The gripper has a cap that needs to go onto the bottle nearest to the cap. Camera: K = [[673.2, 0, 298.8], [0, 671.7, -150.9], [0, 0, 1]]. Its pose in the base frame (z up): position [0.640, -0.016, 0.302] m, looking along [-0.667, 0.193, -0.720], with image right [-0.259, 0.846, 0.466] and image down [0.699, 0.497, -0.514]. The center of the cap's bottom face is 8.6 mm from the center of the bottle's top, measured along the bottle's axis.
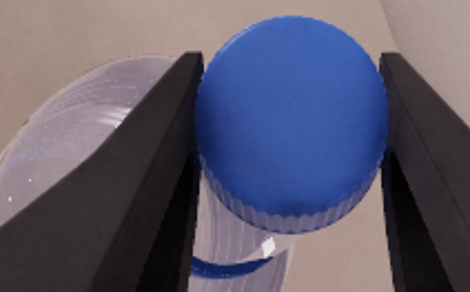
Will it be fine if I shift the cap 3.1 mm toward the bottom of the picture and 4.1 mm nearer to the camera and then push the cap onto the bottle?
No. Tilt the cap's rear end 12.2° toward the bottom of the picture and 23.2° further from the camera, pivoting on its leading end. Then make that move, and slide it straight on.

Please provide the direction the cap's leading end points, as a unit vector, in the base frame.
[-0.10, 0.43, -0.90]

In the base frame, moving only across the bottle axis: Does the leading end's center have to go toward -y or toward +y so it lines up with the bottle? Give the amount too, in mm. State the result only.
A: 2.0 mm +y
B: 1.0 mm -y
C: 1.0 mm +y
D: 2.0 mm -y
B

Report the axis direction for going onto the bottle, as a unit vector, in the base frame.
[0.00, 0.00, -1.00]

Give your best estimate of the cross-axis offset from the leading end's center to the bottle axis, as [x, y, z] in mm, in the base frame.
[5.0, -1.0, 0.0]

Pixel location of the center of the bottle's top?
[253, 168]

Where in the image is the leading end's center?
[290, 129]

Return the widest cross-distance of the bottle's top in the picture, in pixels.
171 px

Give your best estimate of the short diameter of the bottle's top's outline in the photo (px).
141 px

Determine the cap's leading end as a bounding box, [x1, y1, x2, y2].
[197, 39, 383, 235]

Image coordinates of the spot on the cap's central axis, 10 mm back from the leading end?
[292, 110]

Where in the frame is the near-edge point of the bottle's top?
[182, 200]

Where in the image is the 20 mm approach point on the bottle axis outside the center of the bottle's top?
[312, 143]

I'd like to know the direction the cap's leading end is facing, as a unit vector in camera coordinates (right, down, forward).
[-0.03, 0.60, 0.80]

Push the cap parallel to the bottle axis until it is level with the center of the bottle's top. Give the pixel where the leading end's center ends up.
[267, 140]

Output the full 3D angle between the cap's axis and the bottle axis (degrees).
26.1°
